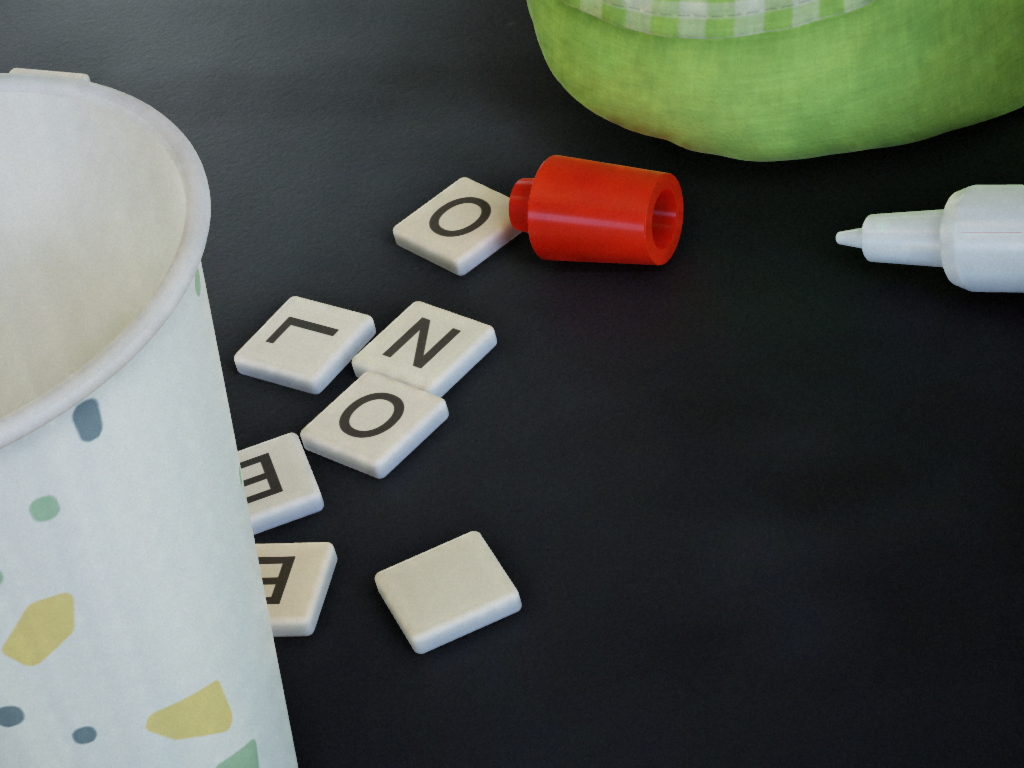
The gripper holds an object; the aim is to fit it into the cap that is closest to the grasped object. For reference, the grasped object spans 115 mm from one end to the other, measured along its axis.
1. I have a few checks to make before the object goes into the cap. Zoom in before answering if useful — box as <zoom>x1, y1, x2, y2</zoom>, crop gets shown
<zoom>460, 0, 990, 530</zoom>
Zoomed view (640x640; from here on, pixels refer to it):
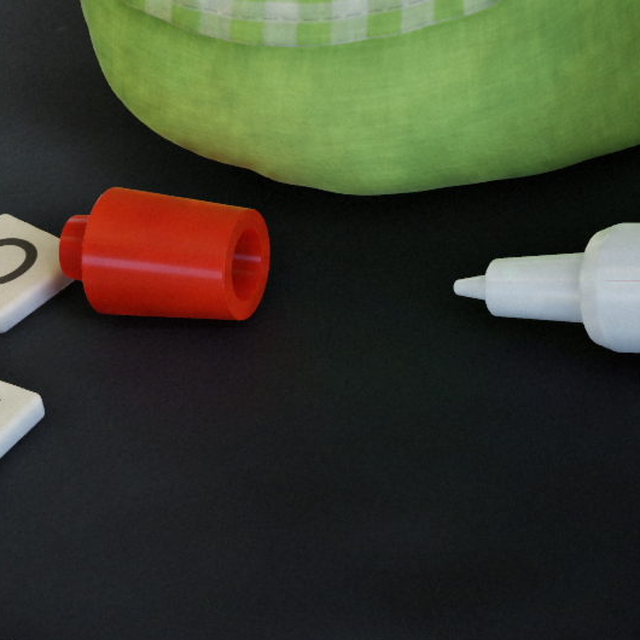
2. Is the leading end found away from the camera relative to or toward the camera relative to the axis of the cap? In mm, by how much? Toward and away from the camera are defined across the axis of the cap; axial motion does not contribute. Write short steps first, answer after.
Leading end at (455, 287), cap at (247, 264)
Gap along the axis ≈ 30.8 mm
Pushed straight in, it lands at (256, 266)
Its miss has a component of 9.4 px away from the camera
Scale that way ≈ 2.81 px/mm
Offset = 9.4 / 2.81 = 3.3 mm
So: 3.3 mm away
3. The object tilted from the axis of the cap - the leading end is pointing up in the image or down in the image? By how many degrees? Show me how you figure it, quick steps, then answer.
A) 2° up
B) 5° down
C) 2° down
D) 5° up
Leading end at (455, 287)
20 mm back along its center line: (586, 287)
If it were straight, that would be at (589, 301)
The difference has a component of 13.0 px up in the image
At about 7.21 px/mm, that's 13.0 / 7.21 = 1.8 mm
Its tail end leans asin(1.8 / 20) = 5° that way, so its leading end points down in the image
So: B
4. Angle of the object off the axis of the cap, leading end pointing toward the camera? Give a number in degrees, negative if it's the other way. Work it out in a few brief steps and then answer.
If it were straight, the object would be seen about 69° from end-on
It's seen about 65° from end-on
Its tail end leans 69 - 65 = 4° toward the camera, so its leading end points away from the camera
So: -4
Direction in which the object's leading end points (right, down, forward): [-0.86, -0.02, 0.51]
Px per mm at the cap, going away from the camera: 2.8
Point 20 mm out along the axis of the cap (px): (376, 278)
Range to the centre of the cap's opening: 60.8 cm
